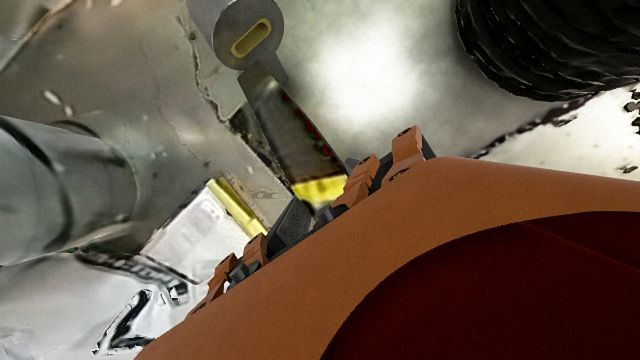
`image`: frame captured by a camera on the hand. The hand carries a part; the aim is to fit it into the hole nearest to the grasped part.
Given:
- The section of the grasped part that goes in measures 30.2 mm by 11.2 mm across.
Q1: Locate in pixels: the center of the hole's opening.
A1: (251,39)

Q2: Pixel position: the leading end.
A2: (250,72)

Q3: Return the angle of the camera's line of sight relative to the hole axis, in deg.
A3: 49

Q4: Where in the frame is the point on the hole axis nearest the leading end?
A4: (259,51)

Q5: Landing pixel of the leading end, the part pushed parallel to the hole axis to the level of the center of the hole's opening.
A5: (243,60)

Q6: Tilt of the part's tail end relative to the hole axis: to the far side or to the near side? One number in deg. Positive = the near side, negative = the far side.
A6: 6

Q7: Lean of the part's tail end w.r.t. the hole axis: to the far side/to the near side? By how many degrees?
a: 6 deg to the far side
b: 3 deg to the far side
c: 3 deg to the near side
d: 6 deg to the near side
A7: d

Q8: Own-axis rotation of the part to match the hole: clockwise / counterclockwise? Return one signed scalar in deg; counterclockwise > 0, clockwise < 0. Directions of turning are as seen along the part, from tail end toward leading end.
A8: 0

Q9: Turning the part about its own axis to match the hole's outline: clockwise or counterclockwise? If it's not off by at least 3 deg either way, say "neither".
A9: neither

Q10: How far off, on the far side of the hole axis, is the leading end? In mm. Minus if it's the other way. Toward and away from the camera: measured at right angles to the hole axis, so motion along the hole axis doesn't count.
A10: 12.7

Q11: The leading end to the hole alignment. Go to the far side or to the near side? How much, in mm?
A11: 12.7 mm to the near side

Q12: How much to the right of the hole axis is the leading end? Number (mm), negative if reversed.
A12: -16.1

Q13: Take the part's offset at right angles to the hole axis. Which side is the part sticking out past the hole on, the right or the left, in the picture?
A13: left

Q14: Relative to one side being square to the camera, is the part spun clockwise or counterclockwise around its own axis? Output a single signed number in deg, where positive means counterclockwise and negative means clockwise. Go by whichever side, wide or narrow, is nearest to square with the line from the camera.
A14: 10

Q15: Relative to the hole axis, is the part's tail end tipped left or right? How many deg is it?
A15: 1 deg left
